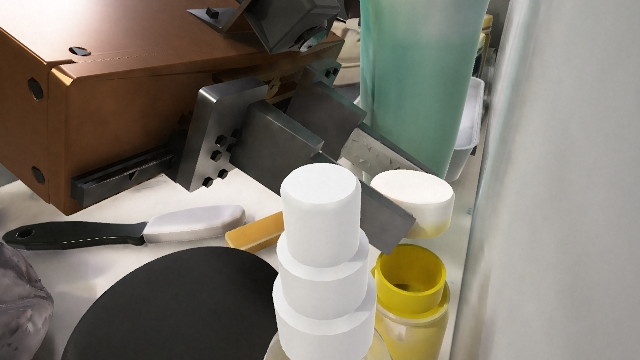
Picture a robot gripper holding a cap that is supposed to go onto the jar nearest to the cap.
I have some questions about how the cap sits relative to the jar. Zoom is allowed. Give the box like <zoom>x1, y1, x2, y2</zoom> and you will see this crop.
<zoom>310, 140, 480, 310</zoom>
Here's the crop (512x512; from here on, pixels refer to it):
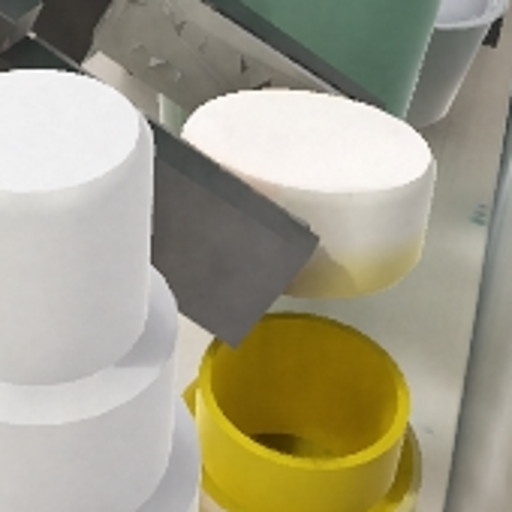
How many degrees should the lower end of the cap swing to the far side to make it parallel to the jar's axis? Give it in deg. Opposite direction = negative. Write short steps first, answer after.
Lower end at [292, 233]
10 mm back along its center line: [303, 164]
If it were straight, that would be at [300, 171]
The difference has a component of 8.1 px to the far side
At about 4.7 px/mm, that's 8.1 / 4.7 = 1.7 mm
Its top leans asin(1.7 / 10) = 10° that way, so its lower end points to the near side
Final answer: 10
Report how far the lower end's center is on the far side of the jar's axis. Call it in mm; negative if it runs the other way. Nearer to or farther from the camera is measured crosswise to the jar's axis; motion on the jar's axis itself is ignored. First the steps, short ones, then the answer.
Lower end at [292, 233], jar at [302, 384]
Gap along the axis ≈ 13.2 mm
Pushed straight on, it lands at [282, 308]
Its miss has a component of 70.8 px to the far side
Scale that way ≈ 5.45 px/mm
Offset = 70.8 / 5.45 = 13.0 mm
Final answer: 13.0
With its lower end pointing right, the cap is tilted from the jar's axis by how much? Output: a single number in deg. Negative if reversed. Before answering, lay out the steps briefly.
Lower end at [292, 233]
10 mm back along its center line: [303, 164]
If it were straight, that would be at [300, 171]
The difference has a component of 1.9 px right
At about 8.28 px/mm, that's 1.9 / 8.28 = 0.2 mm
Its top leans asin(0.2 / 10) = 1° that way, so its lower end points left
Final answer: -1
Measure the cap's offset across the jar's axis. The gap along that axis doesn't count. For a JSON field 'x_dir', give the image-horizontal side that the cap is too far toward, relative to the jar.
left
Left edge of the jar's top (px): [199, 364]
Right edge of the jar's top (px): [411, 405]
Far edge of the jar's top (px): [311, 313]
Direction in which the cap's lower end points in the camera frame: [-0.04, 0.91, 0.42]
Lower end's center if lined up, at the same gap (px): [314, 306]
